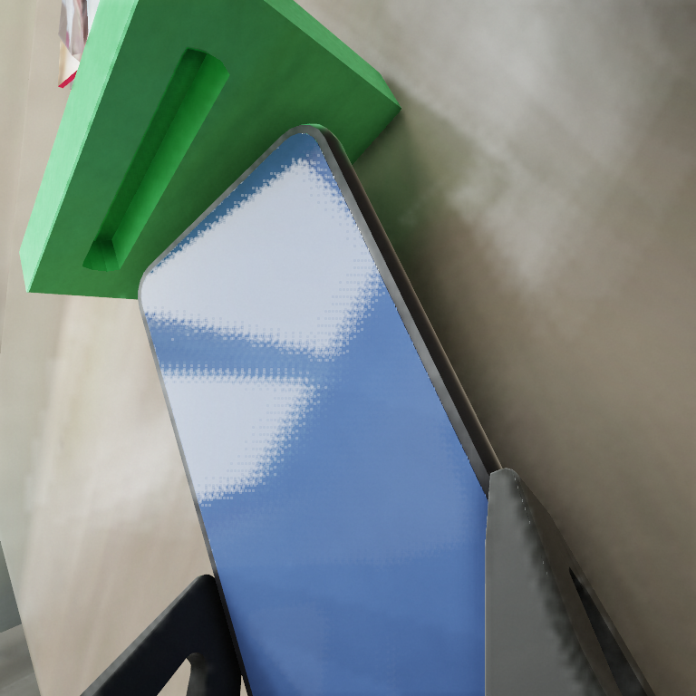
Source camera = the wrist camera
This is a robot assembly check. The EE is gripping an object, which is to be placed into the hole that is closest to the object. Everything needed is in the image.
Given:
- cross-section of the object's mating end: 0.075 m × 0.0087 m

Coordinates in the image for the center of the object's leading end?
[219, 209]
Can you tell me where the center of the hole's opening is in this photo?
[144, 184]
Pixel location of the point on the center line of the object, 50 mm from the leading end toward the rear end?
[280, 377]
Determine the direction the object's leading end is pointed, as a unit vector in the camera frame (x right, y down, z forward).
[-0.38, -0.89, 0.27]
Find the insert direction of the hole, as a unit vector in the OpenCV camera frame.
[-0.39, -0.87, 0.30]
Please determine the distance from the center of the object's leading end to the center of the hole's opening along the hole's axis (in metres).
0.0136 m
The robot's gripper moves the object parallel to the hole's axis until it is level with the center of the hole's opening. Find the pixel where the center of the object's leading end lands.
[204, 171]
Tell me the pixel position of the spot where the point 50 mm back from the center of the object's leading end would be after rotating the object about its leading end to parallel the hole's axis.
[282, 374]
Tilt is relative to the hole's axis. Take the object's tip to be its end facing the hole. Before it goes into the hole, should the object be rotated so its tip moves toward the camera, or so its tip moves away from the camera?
It should be rotated so its tip moves away from the camera.
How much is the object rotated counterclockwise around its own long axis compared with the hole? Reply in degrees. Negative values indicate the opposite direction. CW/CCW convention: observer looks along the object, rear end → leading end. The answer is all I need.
-10
